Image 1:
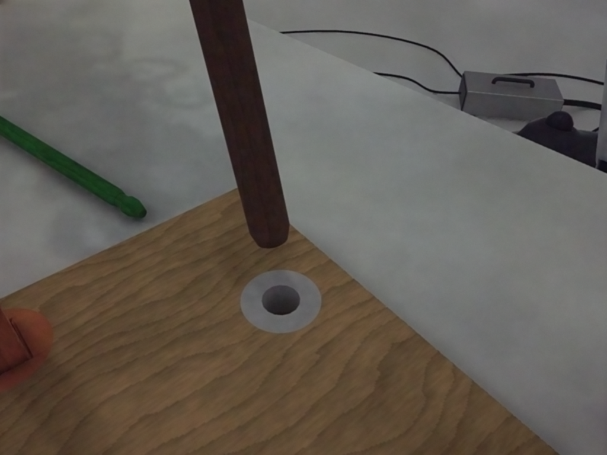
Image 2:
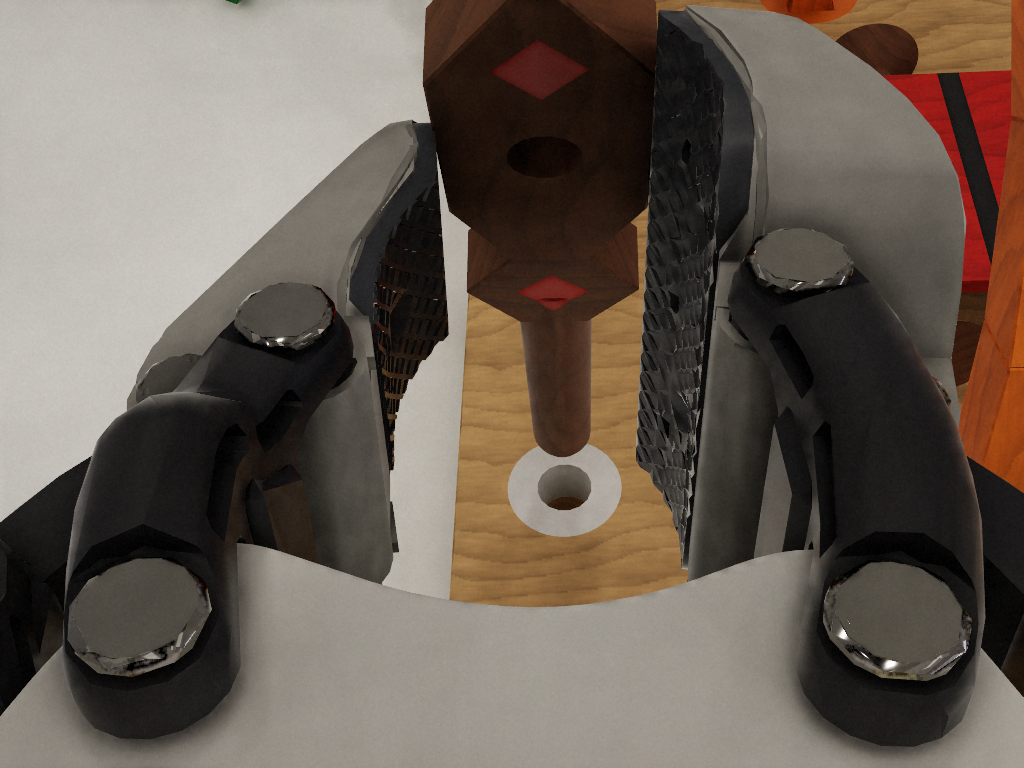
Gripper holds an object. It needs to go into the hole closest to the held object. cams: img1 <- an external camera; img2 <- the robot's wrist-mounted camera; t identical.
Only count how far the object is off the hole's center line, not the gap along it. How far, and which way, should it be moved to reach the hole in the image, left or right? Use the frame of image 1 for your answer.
2.1 mm right
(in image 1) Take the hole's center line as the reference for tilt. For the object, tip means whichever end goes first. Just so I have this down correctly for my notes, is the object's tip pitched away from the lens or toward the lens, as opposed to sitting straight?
Toward
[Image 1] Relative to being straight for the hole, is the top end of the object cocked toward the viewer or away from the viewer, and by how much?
Away from the viewer, 12°
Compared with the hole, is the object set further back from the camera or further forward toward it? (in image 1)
Further back
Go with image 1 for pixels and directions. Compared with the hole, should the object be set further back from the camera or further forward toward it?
Further forward
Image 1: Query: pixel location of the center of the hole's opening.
[280, 299]
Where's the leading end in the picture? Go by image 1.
[272, 240]
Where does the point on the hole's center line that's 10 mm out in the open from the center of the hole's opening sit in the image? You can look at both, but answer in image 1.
[280, 277]
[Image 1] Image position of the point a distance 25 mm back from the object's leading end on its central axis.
[252, 156]
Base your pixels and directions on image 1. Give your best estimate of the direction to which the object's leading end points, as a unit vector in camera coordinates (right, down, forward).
[0.16, 0.84, 0.52]
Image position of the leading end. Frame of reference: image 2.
[562, 436]
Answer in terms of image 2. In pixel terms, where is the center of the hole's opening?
[564, 487]
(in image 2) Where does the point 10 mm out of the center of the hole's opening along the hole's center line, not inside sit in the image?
[562, 461]
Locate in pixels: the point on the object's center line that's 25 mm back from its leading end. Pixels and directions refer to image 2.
[559, 389]
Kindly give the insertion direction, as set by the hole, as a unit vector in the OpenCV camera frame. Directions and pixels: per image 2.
[0.07, 0.60, 0.80]
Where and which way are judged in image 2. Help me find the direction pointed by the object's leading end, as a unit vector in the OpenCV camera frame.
[0.06, 0.37, 0.93]
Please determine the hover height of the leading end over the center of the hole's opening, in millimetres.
22.9
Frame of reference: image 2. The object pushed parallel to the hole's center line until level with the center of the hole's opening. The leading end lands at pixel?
[566, 498]
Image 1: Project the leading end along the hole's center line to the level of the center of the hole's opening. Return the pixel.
[273, 294]
